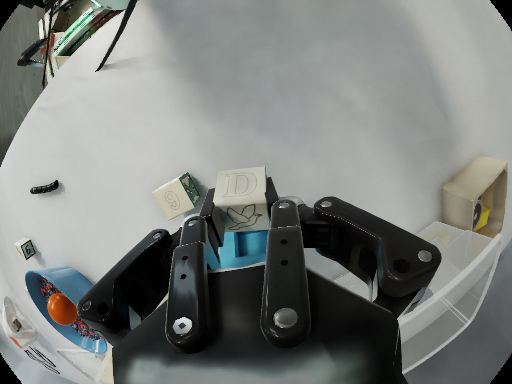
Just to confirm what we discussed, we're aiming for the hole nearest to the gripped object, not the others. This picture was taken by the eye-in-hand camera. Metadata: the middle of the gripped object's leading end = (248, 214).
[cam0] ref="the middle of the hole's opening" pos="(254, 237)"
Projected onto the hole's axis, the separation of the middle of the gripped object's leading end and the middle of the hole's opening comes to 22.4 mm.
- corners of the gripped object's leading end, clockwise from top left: (229, 199), (270, 196), (271, 230), (225, 233)
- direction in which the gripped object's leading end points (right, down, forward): [0.14, 0.68, 0.72]
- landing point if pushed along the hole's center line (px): (254, 233)
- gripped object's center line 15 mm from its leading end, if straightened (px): (244, 198)
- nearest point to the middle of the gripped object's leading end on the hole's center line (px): (249, 217)
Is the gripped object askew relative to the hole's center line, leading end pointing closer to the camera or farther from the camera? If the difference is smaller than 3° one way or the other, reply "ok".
farther
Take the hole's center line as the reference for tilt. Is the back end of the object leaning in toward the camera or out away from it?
toward
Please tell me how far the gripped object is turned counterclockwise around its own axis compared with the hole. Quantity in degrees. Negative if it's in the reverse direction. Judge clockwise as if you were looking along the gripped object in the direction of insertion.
-8
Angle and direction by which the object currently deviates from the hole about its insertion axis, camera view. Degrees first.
8° clockwise
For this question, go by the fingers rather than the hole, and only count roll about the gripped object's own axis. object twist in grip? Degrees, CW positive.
+8°
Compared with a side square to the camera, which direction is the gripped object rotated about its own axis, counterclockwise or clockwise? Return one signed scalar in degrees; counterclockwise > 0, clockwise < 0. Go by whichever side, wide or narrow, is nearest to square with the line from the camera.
-14
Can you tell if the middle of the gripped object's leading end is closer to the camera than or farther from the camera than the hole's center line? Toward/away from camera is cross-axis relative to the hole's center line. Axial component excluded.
farther
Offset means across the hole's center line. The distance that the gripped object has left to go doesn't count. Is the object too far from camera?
Yes
